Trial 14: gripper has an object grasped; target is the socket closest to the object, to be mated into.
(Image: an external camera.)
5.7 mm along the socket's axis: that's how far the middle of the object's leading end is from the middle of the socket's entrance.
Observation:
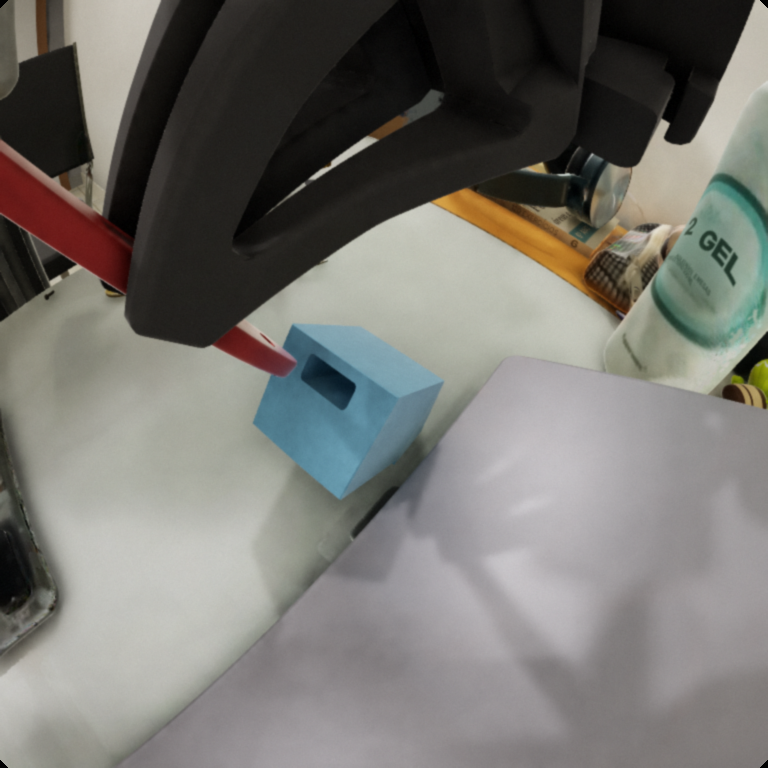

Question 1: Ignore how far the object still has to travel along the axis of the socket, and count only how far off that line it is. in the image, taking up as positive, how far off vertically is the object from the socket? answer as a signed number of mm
+4.8 mm

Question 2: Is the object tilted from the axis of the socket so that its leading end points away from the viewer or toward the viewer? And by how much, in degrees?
16° away

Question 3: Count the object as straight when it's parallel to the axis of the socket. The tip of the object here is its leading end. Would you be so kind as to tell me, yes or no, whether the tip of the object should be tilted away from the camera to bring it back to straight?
No

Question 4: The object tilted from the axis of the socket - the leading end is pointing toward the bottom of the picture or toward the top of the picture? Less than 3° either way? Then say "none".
Down

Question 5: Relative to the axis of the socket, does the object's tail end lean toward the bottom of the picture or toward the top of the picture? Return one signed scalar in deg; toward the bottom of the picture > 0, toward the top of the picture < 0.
-18

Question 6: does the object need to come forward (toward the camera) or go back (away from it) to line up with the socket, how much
forward, 6.4 mm

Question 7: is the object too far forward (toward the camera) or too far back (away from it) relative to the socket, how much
too far back, 6.4 mm

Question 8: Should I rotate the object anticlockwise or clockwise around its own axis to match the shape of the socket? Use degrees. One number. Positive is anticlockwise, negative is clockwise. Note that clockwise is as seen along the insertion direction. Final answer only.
7

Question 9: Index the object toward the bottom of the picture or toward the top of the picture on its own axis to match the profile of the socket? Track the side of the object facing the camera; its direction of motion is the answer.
Up

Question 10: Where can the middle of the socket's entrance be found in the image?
[327, 381]

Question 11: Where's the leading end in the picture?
[289, 367]

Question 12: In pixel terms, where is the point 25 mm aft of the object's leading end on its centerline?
[231, 331]

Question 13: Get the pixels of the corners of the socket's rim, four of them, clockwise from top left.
[310, 351], [357, 385], [344, 412], [299, 378]

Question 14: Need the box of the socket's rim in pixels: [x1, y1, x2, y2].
[299, 351, 357, 412]

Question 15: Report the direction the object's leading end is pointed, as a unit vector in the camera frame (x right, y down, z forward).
[0.21, 0.23, 0.95]

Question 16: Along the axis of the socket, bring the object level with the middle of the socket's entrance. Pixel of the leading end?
[303, 365]

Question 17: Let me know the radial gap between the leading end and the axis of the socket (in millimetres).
8.0
